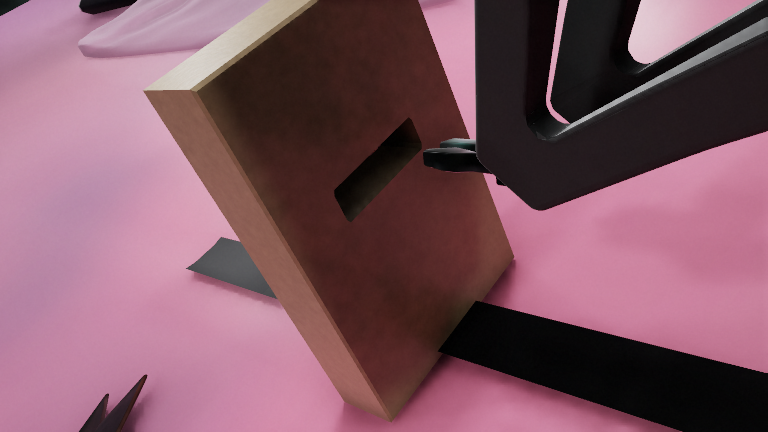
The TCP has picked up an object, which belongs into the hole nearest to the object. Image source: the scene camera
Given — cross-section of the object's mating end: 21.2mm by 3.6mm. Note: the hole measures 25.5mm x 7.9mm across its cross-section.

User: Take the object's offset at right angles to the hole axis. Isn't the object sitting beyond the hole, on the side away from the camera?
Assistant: Yes
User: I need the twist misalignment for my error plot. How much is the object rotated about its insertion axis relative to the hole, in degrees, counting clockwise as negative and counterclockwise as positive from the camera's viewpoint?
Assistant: -24.1°
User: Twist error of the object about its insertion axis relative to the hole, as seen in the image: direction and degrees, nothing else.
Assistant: clockwise 24.1°
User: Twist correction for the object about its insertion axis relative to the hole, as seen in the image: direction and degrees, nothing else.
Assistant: counterclockwise 24.1°
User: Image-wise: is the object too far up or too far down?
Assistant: Too far up
